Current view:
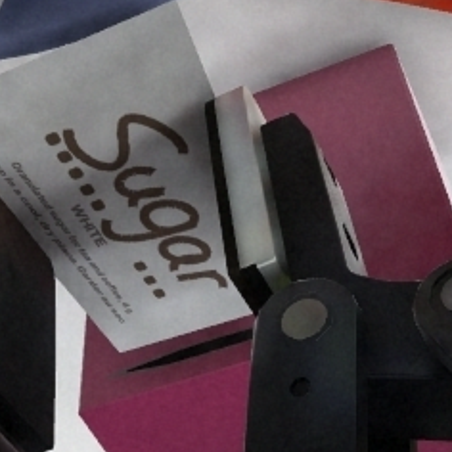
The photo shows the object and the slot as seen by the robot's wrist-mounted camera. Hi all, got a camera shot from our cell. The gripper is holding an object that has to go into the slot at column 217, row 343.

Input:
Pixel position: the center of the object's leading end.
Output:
(206, 326)

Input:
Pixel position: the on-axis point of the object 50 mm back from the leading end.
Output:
(82, 125)

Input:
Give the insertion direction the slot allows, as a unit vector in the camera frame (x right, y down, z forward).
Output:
[0.45, 0.78, 0.44]

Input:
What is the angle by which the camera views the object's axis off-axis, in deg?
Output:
43°

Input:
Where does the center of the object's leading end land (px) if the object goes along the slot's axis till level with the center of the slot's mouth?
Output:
(230, 367)

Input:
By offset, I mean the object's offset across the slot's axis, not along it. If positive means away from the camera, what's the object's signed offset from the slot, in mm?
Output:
-7 mm

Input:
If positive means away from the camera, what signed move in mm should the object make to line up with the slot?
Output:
+7 mm

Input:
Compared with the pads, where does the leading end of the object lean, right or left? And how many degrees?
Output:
Left, 2°

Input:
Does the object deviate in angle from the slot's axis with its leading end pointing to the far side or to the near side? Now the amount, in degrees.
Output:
Far side, 5°

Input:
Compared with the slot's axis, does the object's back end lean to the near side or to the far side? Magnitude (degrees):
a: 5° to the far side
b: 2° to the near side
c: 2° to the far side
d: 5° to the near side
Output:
d
